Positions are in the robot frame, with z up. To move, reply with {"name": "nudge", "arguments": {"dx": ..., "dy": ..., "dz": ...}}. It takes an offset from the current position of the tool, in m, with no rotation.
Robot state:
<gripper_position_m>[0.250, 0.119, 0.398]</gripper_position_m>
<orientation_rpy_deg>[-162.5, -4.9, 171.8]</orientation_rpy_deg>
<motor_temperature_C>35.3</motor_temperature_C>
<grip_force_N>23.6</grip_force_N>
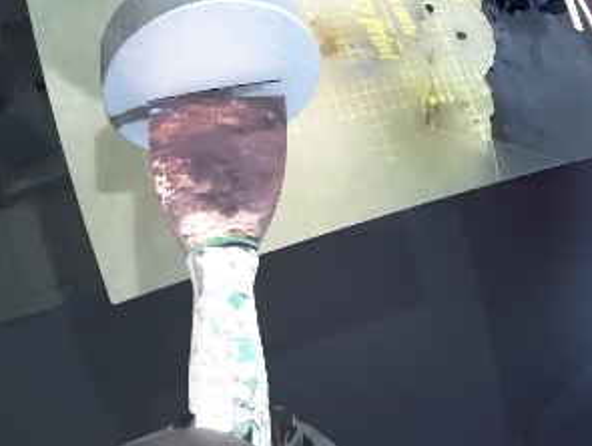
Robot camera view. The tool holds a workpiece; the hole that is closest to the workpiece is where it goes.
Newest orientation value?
[-162.5, -4.9, 171.8]

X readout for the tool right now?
0.250

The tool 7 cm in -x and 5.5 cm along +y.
{"name": "nudge", "arguments": {"dx": -0.070, "dy": 0.055, "dz": 0.000}}
